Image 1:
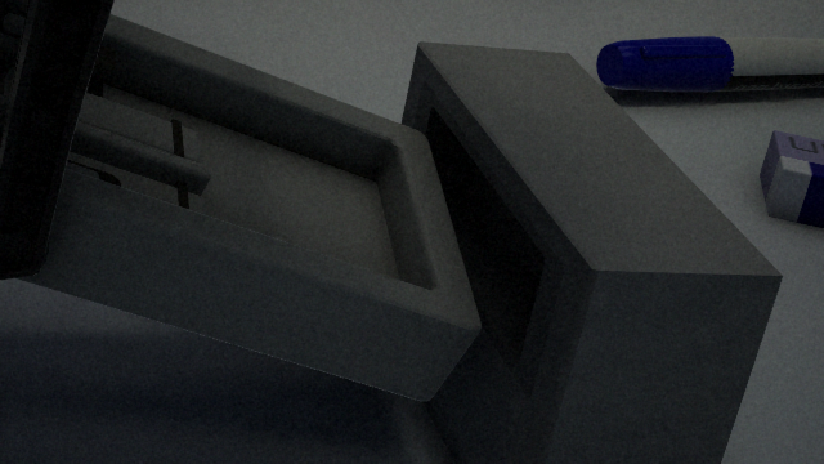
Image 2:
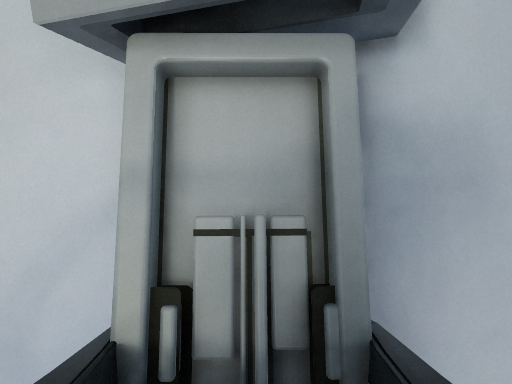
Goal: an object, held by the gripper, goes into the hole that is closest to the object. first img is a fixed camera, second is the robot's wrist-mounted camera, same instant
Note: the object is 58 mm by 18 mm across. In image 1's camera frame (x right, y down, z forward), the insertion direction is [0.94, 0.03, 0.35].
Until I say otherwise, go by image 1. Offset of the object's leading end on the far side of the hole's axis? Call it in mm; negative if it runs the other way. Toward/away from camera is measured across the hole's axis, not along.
+5.4
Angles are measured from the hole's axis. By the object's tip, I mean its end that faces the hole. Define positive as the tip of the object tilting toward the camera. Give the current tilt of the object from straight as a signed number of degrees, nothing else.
-5
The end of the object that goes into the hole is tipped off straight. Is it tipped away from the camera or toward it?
away
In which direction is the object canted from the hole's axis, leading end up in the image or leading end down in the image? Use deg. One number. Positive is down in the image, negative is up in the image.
+16
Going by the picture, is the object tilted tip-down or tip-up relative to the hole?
tip-down
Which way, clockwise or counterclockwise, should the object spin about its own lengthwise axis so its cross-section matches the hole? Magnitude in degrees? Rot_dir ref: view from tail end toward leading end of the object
counterclockwise, 11 degrees
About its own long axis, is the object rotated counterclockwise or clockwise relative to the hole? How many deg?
clockwise, 11 degrees
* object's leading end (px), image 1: (430, 261)
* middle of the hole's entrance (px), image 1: (472, 226)
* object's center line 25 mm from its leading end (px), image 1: (307, 219)
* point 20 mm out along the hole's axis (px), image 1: (365, 222)
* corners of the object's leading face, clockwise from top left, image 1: (429, 133), (486, 331), (432, 406), (383, 203)
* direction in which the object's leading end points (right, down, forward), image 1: [0.86, 0.30, 0.41]
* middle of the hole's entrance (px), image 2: (240, 18)
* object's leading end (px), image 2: (242, 50)
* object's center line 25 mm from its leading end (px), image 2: (242, 137)
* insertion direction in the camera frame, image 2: [-0.11, -0.99, -0.09]
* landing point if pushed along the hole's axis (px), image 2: (239, 29)
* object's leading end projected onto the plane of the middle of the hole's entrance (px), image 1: (459, 262)
